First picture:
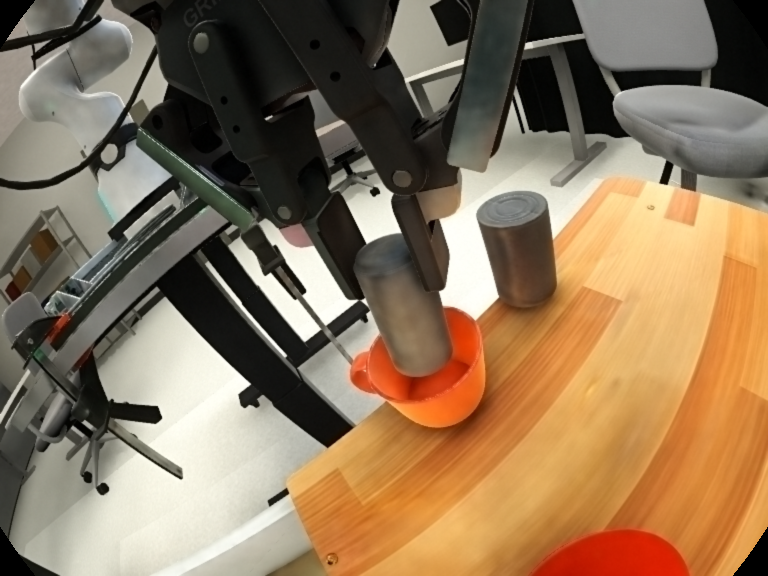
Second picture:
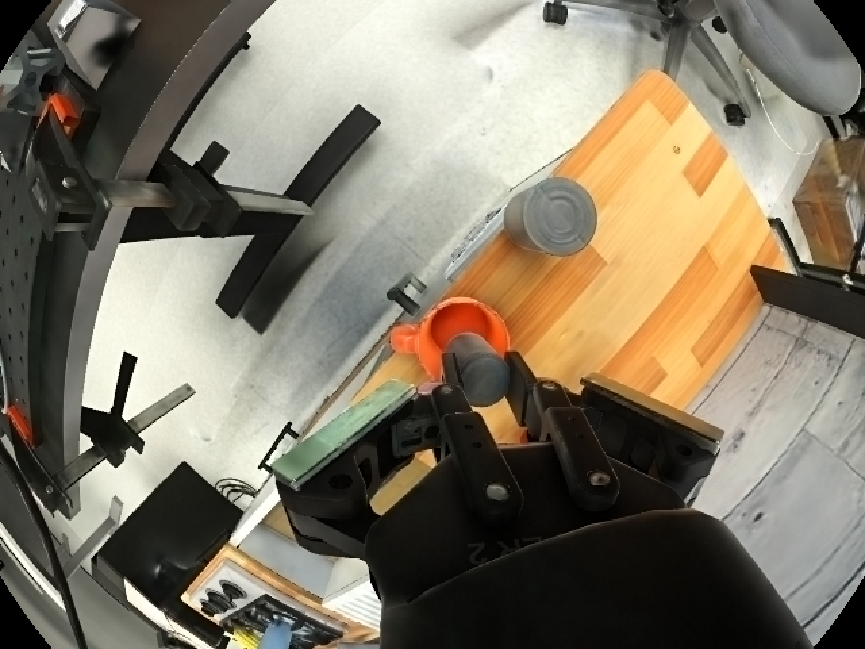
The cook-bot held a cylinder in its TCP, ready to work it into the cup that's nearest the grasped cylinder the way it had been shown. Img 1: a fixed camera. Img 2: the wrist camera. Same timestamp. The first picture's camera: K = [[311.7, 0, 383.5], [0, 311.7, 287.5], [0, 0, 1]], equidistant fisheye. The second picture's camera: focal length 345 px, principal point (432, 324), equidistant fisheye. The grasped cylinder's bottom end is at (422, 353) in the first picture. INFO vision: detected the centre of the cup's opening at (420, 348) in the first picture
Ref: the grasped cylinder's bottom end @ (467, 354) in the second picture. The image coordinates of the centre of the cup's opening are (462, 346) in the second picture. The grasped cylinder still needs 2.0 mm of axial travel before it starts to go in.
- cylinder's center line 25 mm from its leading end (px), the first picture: (408, 311)
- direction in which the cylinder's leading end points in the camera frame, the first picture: [0.31, 0.81, 0.50]
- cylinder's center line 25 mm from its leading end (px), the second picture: (473, 365)
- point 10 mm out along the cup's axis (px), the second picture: (463, 351)
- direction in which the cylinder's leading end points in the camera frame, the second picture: [-0.05, -0.16, 0.99]
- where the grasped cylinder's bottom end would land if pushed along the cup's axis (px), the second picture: (466, 353)
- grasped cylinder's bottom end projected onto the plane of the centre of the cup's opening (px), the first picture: (424, 356)

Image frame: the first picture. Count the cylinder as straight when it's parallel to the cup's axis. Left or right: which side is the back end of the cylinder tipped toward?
Right

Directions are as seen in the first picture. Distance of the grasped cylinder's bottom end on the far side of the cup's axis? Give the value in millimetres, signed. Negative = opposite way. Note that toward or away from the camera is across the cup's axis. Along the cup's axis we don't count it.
-5

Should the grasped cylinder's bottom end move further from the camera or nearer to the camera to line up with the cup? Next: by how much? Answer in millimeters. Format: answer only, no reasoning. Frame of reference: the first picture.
5 mm further

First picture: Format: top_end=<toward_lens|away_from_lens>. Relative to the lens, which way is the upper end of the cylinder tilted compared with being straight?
top_end=away_from_lens

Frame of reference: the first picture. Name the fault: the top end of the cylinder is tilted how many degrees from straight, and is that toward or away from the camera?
3 degrees away from the camera
